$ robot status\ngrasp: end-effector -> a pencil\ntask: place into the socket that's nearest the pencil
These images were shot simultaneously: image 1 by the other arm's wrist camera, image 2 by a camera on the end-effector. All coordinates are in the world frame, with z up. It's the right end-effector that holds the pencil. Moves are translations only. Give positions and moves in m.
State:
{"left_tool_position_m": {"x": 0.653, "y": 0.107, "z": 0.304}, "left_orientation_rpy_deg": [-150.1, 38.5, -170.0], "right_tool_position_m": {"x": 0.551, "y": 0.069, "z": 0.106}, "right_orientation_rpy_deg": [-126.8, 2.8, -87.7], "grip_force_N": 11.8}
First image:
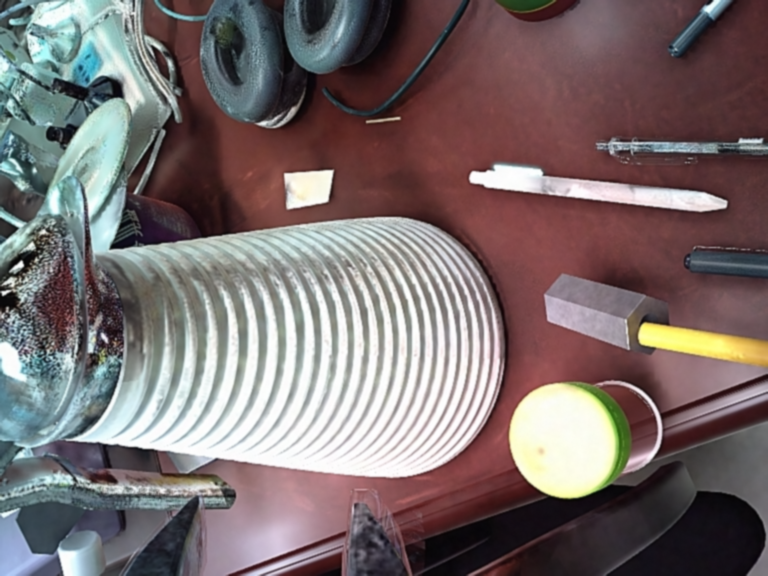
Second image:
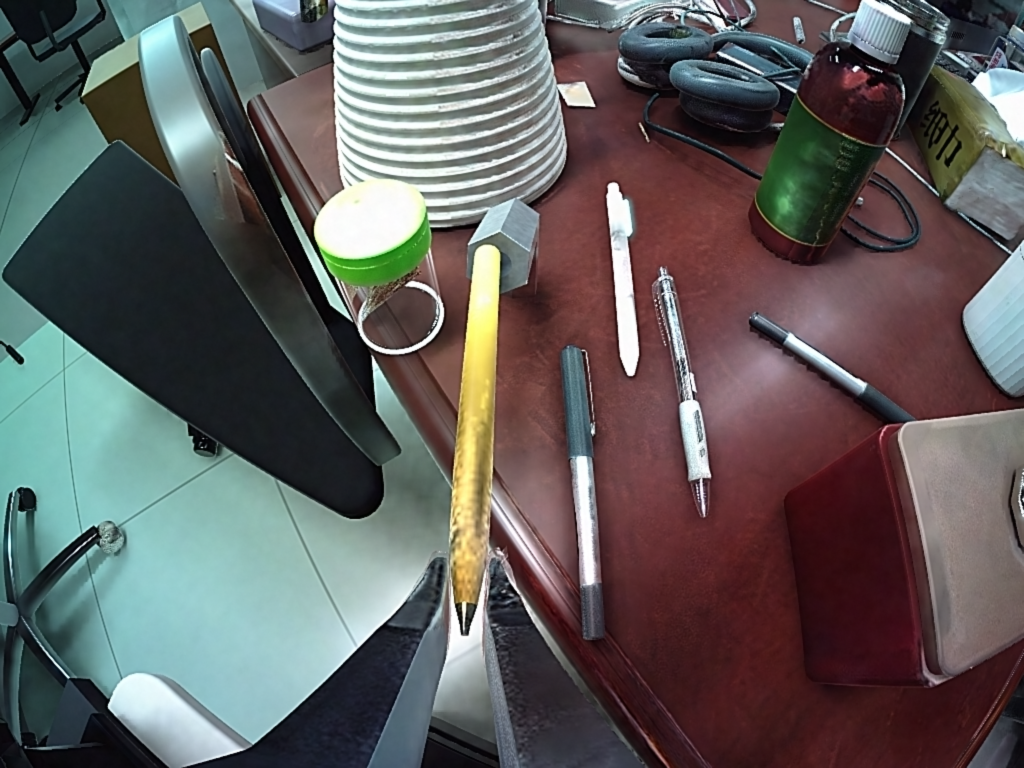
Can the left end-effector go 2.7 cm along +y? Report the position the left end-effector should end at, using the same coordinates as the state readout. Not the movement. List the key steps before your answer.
Now at {"x": 0.653, "y": 0.107, "z": 0.304}
Move by {"x": 0.000, "y": 0.027, "z": 0.000}
x: 0.653 + 0.000 = 0.653
y: 0.107 + 0.027 = 0.134
z: 0.304 + 0.000 = 0.304
So: {"x": 0.653, "y": 0.134, "z": 0.304}

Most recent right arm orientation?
[-126.8, 2.8, -87.7]
